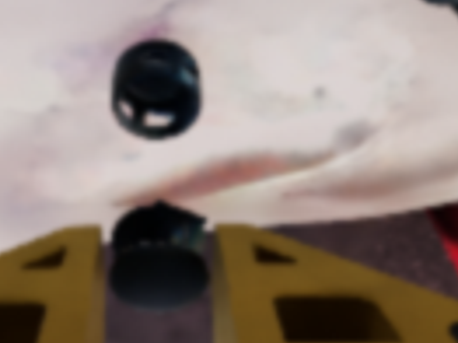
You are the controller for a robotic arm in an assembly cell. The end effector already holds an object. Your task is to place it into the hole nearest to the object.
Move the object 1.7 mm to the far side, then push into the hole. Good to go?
Yes. It's already straight, so go ahead.
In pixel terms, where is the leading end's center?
(158, 235)
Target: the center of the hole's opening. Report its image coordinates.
(156, 107)
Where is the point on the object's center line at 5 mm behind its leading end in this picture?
(158, 266)
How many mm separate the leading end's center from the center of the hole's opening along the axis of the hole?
29.1 mm
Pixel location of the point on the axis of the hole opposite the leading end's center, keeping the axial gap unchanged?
(157, 243)
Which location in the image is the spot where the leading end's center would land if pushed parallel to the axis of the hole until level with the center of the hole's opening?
(157, 100)
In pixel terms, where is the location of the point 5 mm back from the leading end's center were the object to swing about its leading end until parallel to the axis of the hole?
(158, 266)
